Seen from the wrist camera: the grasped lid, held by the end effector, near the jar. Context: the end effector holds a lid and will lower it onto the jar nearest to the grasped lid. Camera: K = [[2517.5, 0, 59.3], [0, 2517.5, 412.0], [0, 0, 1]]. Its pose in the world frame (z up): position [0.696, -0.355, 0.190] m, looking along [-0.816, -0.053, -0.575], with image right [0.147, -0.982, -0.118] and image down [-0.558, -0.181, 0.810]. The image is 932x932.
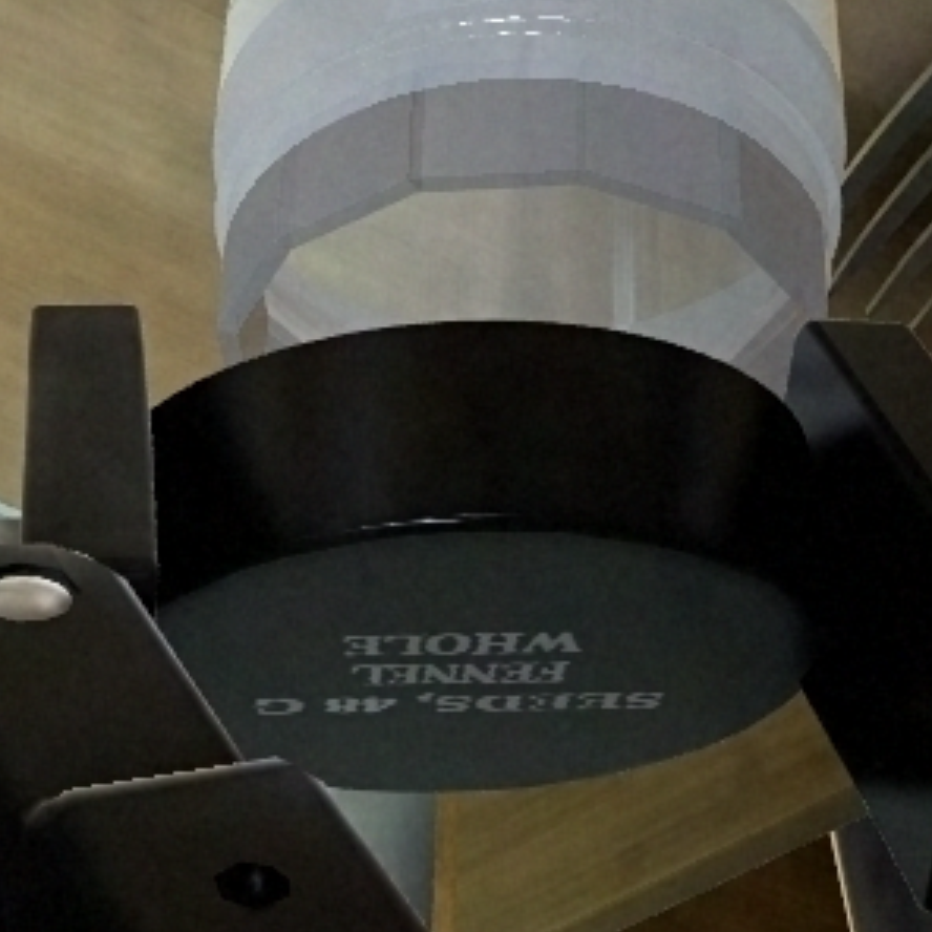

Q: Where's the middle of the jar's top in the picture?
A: (518, 368)

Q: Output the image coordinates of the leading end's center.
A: (446, 492)

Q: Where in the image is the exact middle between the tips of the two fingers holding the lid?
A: (444, 431)

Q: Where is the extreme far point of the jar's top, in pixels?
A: (511, 532)

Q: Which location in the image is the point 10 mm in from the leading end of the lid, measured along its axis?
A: (455, 629)

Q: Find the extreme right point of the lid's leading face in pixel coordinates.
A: (808, 475)

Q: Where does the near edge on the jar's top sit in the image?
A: (527, 169)

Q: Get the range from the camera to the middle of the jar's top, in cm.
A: 17.5 cm

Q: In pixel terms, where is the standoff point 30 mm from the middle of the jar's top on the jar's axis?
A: (512, 758)

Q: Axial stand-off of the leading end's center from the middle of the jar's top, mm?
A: 9 mm

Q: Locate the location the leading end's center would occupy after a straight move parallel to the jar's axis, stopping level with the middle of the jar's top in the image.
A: (450, 387)

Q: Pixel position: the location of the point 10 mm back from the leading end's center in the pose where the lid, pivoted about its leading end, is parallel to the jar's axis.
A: (442, 619)

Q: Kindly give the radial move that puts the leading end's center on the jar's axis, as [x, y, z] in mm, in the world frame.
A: [3.5, -3.8, 0.0]

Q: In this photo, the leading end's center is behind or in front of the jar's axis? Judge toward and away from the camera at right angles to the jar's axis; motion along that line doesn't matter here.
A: behind

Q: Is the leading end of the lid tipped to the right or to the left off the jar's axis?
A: left

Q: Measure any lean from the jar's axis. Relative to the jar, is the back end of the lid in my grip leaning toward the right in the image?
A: Yes

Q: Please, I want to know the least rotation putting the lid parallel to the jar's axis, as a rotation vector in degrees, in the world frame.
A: [-7, 7, 0]

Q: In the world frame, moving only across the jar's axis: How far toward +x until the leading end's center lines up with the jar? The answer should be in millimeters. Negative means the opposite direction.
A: 4

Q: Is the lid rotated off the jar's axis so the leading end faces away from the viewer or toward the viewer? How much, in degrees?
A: 8° toward
